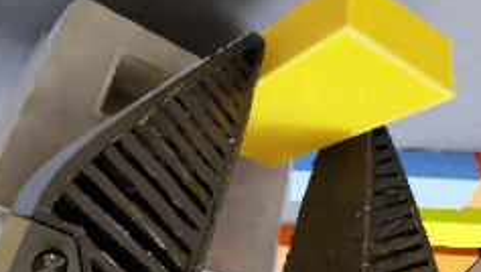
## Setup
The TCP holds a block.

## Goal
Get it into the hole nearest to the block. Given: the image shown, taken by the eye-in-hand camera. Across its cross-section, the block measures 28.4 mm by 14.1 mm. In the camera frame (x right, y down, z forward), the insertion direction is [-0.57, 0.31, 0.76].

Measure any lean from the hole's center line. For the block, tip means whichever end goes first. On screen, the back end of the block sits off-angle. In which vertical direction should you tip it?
Down
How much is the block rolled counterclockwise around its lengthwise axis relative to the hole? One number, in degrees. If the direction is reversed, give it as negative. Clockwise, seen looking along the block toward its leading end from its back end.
0
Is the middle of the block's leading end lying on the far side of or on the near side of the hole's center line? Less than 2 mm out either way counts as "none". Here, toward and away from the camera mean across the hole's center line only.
far side
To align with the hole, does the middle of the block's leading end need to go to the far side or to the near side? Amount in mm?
near side, 8.3 mm
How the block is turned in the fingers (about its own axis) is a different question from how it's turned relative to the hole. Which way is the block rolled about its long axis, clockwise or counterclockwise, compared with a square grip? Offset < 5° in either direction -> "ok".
ok
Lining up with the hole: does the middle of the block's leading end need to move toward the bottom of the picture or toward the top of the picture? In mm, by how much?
up, 12.9 mm
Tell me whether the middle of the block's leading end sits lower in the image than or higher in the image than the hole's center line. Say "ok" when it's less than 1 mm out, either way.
lower
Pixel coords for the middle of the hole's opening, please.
[166, 105]
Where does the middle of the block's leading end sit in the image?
[232, 126]
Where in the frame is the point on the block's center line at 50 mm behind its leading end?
[373, 49]
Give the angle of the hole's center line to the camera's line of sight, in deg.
30°
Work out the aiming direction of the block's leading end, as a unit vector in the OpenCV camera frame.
[-0.56, 0.38, 0.74]
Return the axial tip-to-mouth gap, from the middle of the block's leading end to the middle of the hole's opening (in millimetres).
12.5 mm
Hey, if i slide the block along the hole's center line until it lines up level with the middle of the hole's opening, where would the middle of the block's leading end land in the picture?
[208, 135]
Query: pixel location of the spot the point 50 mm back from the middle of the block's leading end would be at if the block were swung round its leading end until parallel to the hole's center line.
[377, 67]
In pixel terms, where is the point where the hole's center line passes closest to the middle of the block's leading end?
[188, 93]
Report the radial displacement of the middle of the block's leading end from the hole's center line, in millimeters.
15.3 mm
